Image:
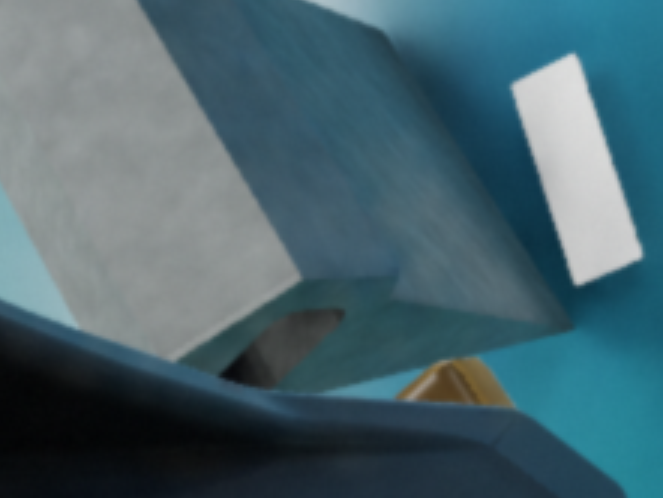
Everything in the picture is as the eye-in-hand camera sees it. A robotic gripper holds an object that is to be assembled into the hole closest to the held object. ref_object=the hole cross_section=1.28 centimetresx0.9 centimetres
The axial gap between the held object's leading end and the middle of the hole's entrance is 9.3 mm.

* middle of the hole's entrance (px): [272, 357]
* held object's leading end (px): [418, 387]
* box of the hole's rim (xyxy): [186, 306, 356, 408]
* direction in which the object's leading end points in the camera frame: [-0.55, -0.78, 0.30]
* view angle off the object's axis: 75.8°
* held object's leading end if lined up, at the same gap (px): [328, 453]
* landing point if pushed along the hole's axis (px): [359, 290]

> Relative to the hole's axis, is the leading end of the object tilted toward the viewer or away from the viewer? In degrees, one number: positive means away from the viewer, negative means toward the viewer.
-3.6

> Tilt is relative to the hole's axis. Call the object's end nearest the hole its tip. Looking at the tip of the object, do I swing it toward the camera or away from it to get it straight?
Away

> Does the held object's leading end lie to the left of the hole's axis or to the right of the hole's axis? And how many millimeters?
8.6 mm right

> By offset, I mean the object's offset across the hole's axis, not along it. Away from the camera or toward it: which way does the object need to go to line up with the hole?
away

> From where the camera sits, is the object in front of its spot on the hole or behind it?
in front

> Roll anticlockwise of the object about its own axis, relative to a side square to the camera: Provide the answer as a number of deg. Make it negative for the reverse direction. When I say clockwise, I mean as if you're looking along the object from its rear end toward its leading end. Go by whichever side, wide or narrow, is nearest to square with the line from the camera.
26.5
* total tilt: 4.2°
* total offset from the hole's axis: 9.0 mm
